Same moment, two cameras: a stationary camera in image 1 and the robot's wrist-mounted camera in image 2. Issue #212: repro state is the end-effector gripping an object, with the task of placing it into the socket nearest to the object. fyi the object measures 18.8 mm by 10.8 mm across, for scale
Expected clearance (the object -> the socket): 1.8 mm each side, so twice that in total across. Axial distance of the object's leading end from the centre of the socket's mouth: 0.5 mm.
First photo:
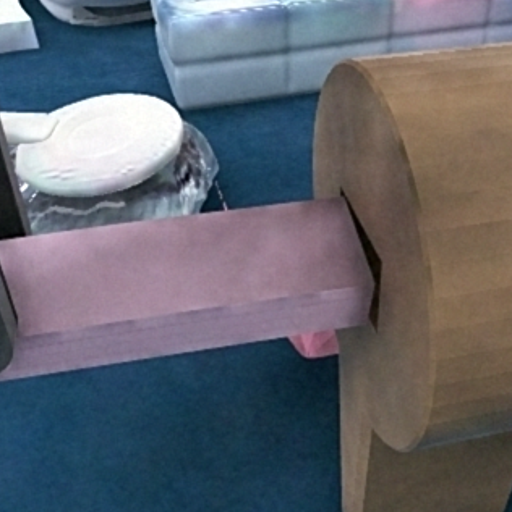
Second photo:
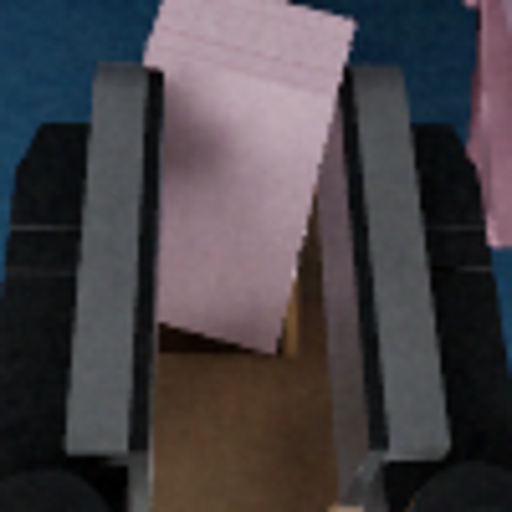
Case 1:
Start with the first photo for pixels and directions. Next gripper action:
Roll the object 14° counterclockwise, as seen from its rear end. Then push it straight in.
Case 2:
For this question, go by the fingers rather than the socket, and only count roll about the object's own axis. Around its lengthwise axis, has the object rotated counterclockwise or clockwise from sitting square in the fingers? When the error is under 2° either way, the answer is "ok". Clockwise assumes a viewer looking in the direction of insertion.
Clockwise
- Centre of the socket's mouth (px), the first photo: (358,257)
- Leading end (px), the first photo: (354,259)
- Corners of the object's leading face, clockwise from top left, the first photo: (343,196), (375,283), (366,324), (337,238)
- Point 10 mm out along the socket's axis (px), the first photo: (298,266)
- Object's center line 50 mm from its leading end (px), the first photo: (39,303)
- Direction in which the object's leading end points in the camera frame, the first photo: [0.98, -0.13, 0.17]
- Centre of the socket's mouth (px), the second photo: (221,304)
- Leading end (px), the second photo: (221,300)
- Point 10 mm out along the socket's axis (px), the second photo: (223,279)
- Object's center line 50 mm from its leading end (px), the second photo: (237,153)
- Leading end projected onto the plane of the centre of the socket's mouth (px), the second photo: (221,302)
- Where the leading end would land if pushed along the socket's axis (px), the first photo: (358,258)
